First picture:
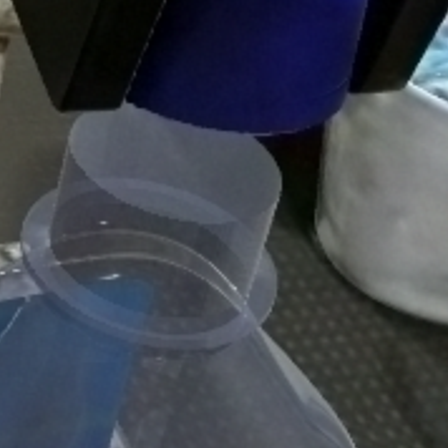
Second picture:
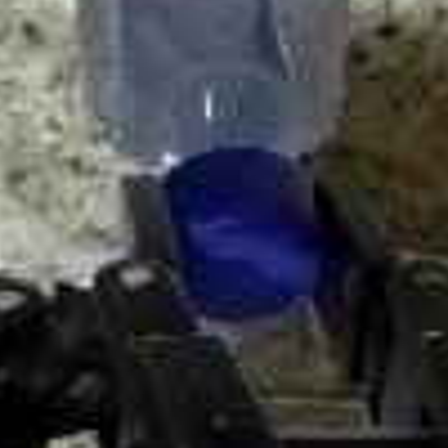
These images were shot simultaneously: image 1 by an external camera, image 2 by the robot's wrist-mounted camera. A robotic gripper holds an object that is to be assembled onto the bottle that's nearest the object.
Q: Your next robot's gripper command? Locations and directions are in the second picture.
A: Tilt the object's rear end 4 degrees nearer to the camera, pivoting on its leading end. Move the object 2.1 mm to the right. Then push it straight on.
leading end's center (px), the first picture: (213, 69)
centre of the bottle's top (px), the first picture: (176, 157)
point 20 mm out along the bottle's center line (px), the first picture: (216, 9)
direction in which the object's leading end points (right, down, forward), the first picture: [-0.17, 0.88, 0.43]
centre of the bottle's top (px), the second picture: (234, 168)
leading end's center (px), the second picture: (229, 207)
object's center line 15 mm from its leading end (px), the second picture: (239, 264)
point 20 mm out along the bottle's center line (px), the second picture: (244, 233)
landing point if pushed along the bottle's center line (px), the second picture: (224, 170)
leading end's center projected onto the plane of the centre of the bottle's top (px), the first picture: (190, 154)
